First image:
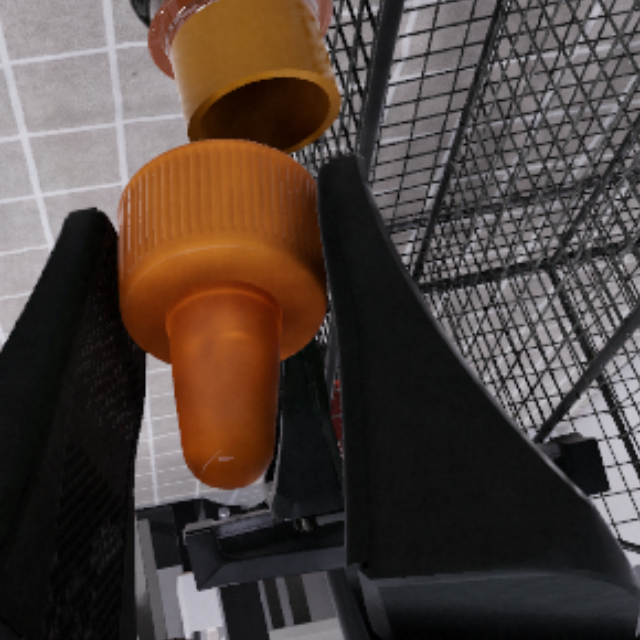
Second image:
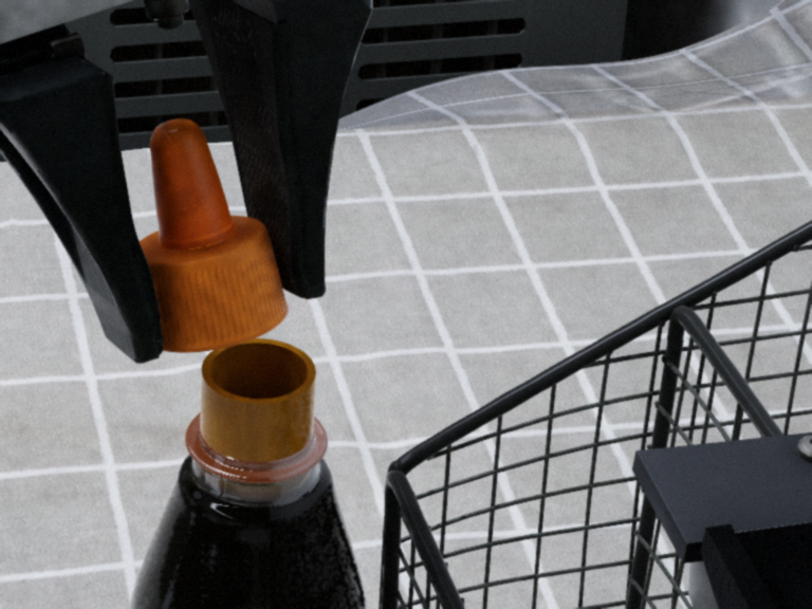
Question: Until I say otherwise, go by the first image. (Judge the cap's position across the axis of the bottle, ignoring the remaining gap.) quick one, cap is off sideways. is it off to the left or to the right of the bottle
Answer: to the left
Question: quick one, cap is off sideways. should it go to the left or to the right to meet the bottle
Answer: to the right
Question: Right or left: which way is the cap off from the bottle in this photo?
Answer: It's off to the left.
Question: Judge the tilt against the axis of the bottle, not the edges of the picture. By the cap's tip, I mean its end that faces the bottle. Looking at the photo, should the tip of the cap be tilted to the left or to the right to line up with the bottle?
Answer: To the left.
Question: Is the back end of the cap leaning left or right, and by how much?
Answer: Left, 7°
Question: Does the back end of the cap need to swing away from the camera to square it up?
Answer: Yes
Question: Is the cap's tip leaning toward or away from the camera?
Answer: It's leaning away from the camera.
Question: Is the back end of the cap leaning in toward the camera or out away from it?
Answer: toward
